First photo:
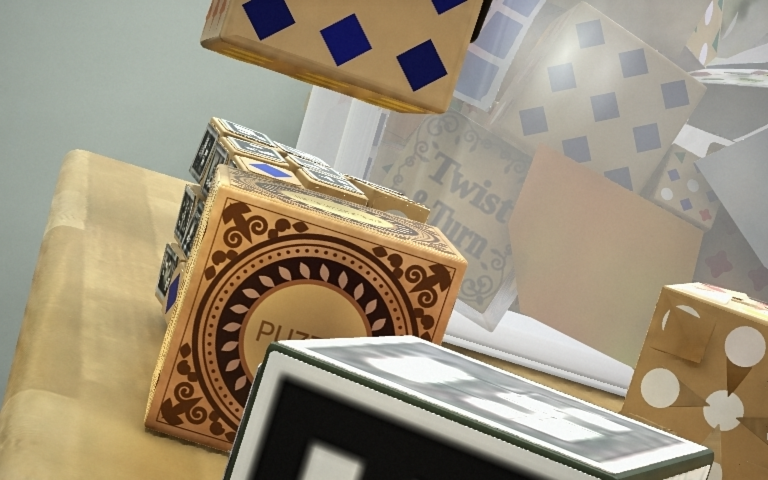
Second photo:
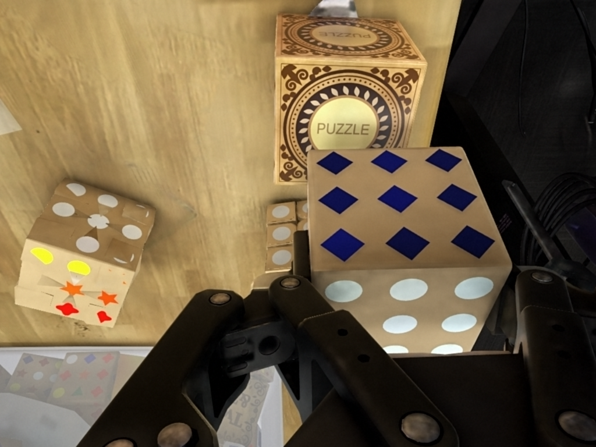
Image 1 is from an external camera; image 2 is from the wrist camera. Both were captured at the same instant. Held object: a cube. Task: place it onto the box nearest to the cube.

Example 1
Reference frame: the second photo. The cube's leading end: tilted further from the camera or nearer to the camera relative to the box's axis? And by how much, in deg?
Nearer, 5°
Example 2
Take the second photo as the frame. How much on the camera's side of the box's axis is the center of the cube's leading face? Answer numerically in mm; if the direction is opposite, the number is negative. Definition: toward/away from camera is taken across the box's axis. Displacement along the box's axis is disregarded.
-20.4
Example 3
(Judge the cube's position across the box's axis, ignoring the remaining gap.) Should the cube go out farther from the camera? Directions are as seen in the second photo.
No
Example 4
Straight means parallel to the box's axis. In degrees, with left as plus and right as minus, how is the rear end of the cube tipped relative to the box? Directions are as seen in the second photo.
+2°
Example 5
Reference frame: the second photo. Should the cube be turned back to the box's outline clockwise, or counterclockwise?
clockwise
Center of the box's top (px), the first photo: (337, 207)
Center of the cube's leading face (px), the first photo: (316, 80)
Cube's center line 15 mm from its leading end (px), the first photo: (335, 21)
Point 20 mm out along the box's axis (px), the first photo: (362, 126)
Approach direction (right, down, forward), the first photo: [-0.30, 0.95, 0.10]
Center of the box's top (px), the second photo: (343, 129)
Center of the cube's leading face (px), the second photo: (376, 202)
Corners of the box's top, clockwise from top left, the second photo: (273, 56), (429, 60), (400, 188), (273, 186)
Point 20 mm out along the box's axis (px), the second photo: (349, 155)
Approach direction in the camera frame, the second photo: [-0.03, -0.66, 0.75]
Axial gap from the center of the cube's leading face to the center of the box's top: 26.2 mm
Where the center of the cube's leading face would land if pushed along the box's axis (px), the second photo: (367, 165)
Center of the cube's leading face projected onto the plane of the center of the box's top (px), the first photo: (283, 184)
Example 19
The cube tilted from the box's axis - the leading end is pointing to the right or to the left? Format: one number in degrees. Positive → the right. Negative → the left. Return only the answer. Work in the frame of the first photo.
0
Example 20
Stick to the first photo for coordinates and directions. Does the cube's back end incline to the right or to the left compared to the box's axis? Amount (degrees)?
0°
